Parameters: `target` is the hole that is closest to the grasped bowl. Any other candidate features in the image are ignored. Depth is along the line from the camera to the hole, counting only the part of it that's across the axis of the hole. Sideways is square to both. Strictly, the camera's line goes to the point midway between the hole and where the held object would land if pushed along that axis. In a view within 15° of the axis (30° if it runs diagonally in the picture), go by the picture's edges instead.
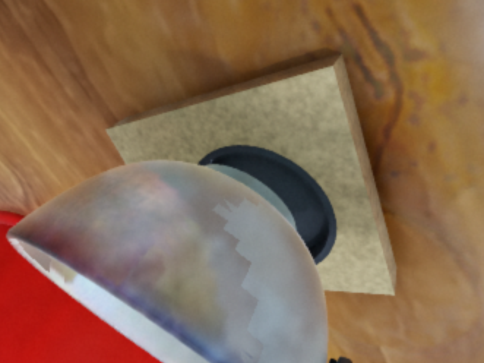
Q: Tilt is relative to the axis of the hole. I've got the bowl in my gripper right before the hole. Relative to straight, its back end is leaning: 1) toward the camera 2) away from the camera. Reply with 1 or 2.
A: 2
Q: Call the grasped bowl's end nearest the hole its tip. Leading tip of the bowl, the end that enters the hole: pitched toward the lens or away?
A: Toward the lens
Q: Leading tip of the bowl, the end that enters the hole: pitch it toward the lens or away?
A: Away
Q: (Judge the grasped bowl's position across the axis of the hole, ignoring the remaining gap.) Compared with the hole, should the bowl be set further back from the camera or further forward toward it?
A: Further back
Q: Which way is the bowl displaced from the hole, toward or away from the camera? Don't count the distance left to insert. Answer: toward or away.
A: toward
